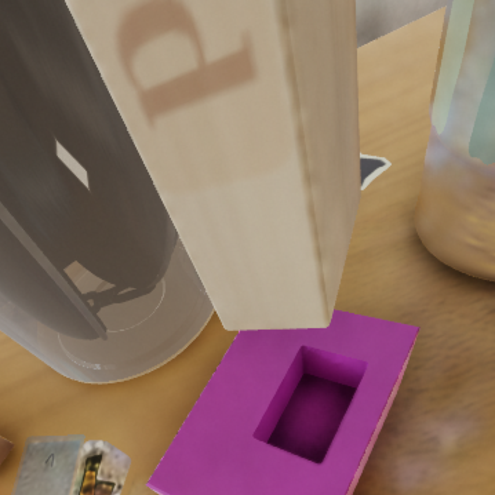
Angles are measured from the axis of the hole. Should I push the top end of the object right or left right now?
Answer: Right

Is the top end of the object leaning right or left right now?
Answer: Left

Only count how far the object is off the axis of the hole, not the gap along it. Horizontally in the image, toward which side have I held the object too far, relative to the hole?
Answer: The left.

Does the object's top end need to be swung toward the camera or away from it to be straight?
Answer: The top end needs to be swung toward the camera.

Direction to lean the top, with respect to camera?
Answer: Toward the camera.

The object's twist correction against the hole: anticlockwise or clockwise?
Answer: The twist correction is clockwise.

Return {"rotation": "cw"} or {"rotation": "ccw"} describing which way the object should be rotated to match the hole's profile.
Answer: {"rotation": "cw"}

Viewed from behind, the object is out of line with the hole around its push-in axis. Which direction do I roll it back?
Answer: Clockwise

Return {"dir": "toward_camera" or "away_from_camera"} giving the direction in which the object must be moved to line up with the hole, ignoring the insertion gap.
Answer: {"dir": "toward_camera"}

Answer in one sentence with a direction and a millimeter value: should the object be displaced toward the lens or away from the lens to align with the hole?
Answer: It should be displaced 2.2 mm toward the lens.
